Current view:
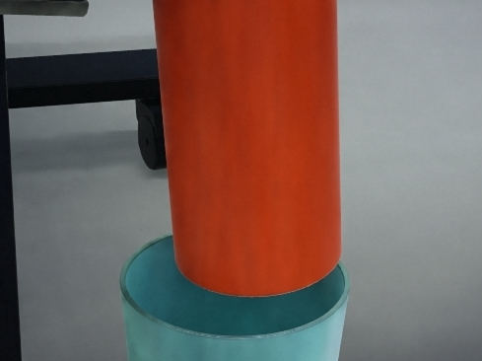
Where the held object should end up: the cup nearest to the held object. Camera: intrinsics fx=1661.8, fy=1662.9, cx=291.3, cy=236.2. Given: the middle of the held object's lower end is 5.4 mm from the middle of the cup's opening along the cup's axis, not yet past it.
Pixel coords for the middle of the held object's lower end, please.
(258, 255)
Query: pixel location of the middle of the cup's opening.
(235, 277)
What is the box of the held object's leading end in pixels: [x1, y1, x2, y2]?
[175, 215, 341, 299]
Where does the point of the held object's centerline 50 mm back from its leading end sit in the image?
(246, 27)
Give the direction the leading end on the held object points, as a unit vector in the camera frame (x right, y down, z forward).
[0.04, 0.87, 0.49]
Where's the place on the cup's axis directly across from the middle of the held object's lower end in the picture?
(235, 254)
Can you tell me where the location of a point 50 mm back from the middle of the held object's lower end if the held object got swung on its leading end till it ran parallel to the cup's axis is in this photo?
(266, 25)
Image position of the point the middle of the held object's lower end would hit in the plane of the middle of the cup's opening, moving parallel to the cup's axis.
(257, 278)
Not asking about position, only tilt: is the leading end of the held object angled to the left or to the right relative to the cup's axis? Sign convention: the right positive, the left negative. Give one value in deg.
4
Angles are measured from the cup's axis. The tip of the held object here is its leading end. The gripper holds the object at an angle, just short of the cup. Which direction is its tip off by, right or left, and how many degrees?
Right, 4 degrees
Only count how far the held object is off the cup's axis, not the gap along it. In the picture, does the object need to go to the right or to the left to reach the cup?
It needs to go to the left.
